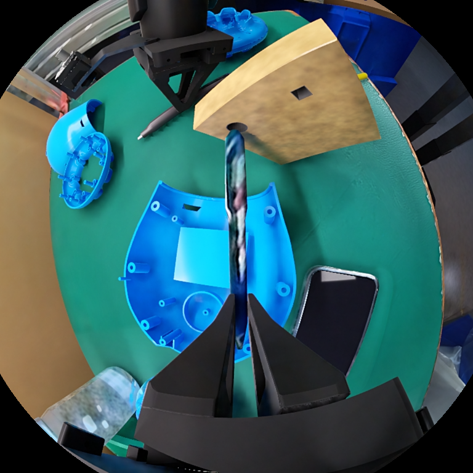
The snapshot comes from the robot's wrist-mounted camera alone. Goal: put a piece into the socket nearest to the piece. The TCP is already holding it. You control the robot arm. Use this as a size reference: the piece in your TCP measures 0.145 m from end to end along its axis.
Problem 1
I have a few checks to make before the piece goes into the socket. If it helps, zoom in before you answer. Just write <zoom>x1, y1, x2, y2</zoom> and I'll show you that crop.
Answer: <zoom>180, 120, 280, 220</zoom>
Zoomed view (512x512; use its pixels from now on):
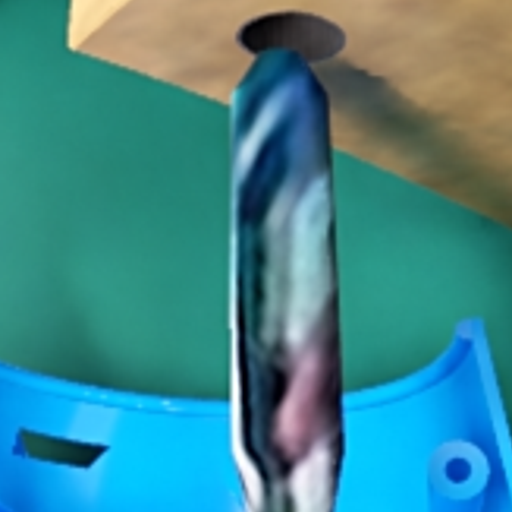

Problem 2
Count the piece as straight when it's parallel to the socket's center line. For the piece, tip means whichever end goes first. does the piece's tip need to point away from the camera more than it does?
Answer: yes

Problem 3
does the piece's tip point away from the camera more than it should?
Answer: no

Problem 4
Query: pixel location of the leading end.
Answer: (280, 56)

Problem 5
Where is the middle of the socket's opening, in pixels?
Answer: (291, 38)

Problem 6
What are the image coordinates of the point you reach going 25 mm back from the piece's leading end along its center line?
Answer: (284, 237)

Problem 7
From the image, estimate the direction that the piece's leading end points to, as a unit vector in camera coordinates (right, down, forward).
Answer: [-0.02, -1.00, -0.04]

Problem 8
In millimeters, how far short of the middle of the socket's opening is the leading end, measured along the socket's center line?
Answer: 3.2 mm

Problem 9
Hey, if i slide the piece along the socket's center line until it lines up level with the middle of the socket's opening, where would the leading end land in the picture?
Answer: (279, 37)
